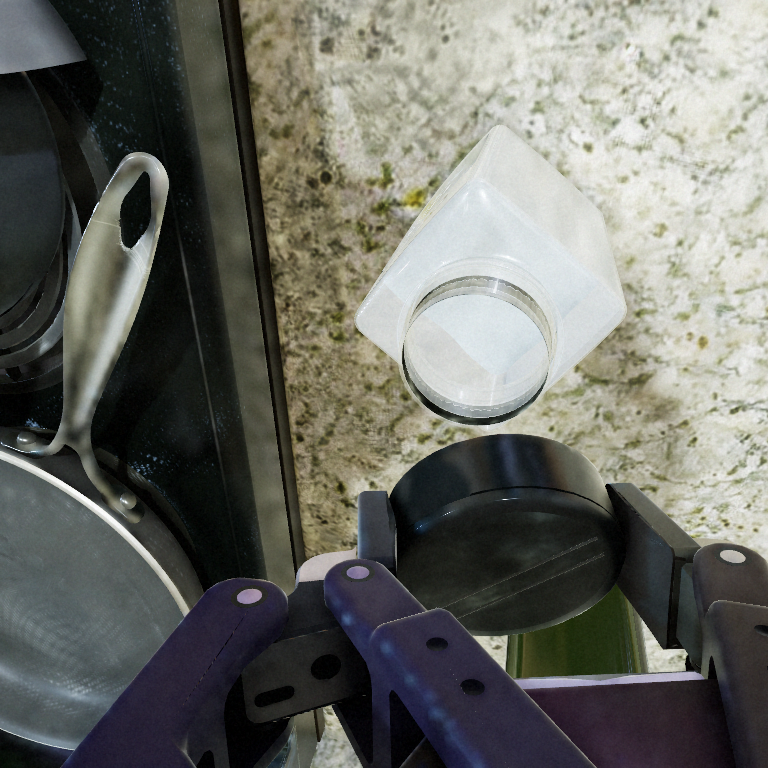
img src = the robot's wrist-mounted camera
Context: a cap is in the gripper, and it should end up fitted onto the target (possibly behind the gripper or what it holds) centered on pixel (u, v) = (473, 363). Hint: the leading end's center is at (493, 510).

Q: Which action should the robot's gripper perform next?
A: Tilt the cap's back end 15° left and 10° closer to the camera, pivoting on its leading end. Shift the cap 11.9 mm left and 12.4 mm closer to the camera. Then slide it straight on.
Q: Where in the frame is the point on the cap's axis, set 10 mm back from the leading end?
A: (500, 543)
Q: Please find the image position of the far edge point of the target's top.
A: (464, 428)
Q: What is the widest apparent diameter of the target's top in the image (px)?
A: 158
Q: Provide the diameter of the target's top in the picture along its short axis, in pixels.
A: 139
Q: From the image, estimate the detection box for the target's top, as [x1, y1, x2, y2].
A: [396, 289, 553, 429]
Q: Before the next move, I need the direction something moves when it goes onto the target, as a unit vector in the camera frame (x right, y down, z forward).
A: [0.21, -0.48, 0.85]
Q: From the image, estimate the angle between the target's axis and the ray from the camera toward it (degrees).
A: 27
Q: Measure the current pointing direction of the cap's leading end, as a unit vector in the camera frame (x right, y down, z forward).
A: [-0.04, -0.64, 0.76]
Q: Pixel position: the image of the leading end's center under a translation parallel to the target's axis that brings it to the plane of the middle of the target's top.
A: (505, 403)
